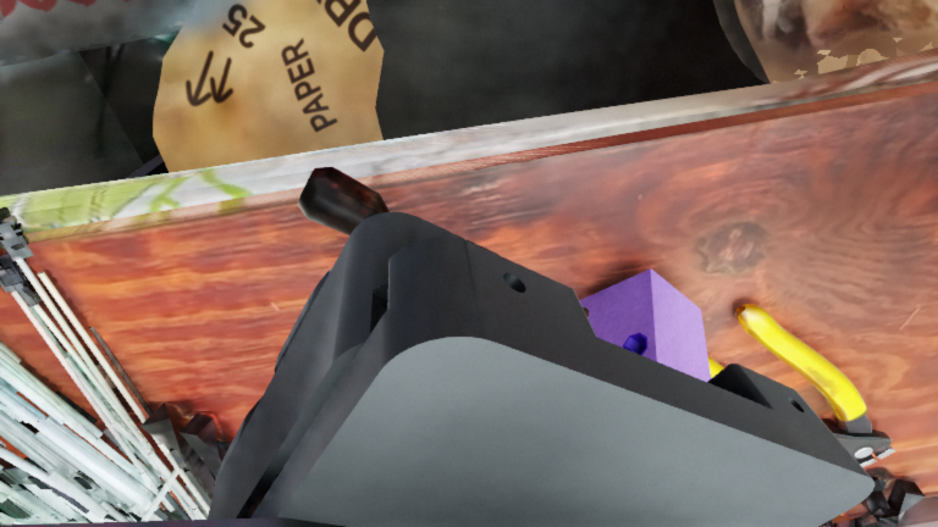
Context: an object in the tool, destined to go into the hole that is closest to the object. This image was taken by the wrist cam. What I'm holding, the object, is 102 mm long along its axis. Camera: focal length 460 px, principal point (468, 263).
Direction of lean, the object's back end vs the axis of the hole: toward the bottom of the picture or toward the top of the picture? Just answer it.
down

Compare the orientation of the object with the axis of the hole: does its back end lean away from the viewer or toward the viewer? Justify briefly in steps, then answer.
If it were straight, the object would be seen about 52° from end-on
It's seen about 57° from end-on
Its back end leans 57 - 52 = 5° away from the viewer, so its leading end points toward the viewer
=> away

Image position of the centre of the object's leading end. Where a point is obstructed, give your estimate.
(582, 317)

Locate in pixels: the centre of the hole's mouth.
(635, 346)

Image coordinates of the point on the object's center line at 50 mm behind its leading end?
(461, 259)

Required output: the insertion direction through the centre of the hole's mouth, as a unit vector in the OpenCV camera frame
[0.77, 0.51, 0.39]

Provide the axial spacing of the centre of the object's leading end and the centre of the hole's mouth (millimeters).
28.4 mm

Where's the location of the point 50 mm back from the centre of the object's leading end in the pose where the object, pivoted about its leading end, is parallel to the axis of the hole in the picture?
(475, 244)

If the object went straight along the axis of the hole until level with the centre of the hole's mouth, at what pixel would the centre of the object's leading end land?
(631, 351)

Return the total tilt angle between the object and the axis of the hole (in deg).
9°
